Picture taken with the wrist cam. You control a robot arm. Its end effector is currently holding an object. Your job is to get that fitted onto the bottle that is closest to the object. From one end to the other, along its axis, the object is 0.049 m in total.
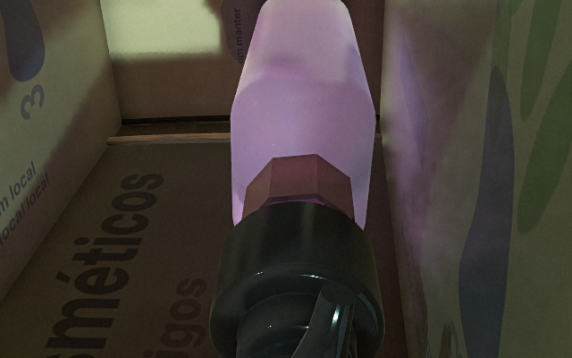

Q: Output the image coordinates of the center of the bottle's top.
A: (299, 243)
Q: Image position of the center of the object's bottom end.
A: (297, 266)
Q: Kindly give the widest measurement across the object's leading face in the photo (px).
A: 154 px
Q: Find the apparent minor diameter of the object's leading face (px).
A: 122 px
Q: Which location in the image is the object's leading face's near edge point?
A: (297, 201)
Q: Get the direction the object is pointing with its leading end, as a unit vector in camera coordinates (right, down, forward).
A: [0.02, -0.51, 0.86]
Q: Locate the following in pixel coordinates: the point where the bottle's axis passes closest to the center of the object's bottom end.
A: (299, 272)
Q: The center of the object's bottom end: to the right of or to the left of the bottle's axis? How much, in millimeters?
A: Left, 0.5 mm
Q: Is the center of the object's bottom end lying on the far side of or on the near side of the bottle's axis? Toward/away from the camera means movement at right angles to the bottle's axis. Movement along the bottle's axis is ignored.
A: Near side
